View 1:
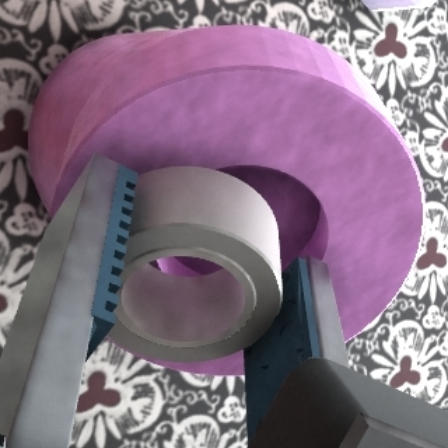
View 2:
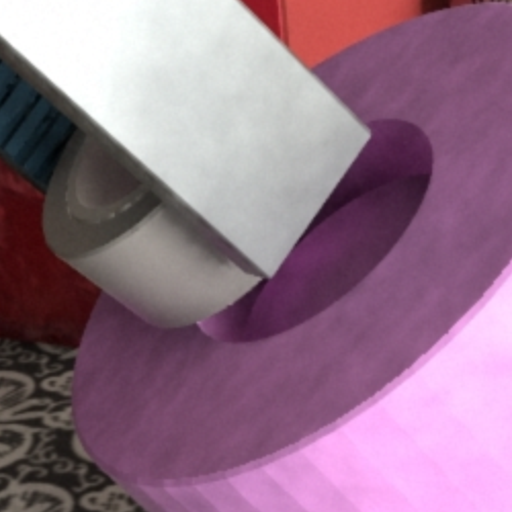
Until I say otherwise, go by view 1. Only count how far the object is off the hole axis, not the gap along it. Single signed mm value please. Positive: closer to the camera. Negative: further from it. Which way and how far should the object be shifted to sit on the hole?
-5

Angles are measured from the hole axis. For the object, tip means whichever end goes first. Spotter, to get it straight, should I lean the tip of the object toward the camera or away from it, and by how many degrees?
Away from the camera, 6°

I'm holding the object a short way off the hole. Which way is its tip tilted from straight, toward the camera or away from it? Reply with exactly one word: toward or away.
toward

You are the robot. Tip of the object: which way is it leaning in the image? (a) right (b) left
a

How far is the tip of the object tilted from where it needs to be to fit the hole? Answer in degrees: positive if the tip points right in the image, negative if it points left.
+4°

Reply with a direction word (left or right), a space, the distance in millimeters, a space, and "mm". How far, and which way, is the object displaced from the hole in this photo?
left 12 mm

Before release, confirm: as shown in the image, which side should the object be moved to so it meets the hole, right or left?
Right
